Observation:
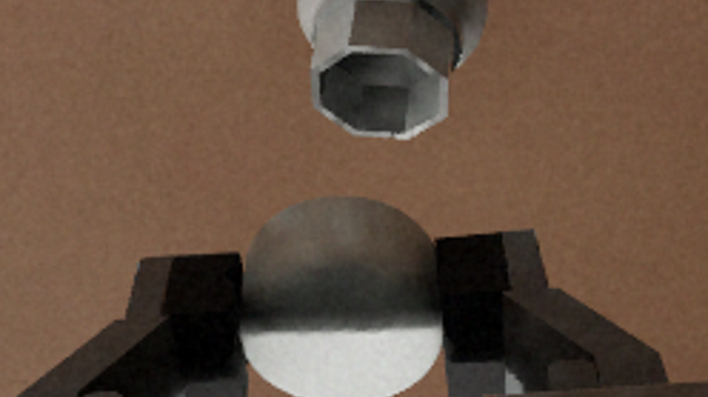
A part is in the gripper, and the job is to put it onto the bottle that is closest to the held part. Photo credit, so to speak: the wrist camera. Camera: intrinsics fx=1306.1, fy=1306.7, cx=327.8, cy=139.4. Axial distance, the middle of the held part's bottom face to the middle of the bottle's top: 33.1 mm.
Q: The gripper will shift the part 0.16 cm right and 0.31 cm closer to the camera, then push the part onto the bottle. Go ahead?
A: No. Tilt the part's tail end 5° left and 16° farther from the camera, pivoting on its leading end. Then make that move, and slide it straight on.
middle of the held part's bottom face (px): (342, 270)
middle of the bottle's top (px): (379, 94)
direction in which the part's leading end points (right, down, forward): [0.03, -0.59, 0.81]
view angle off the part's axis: 42°
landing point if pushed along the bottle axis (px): (368, 104)
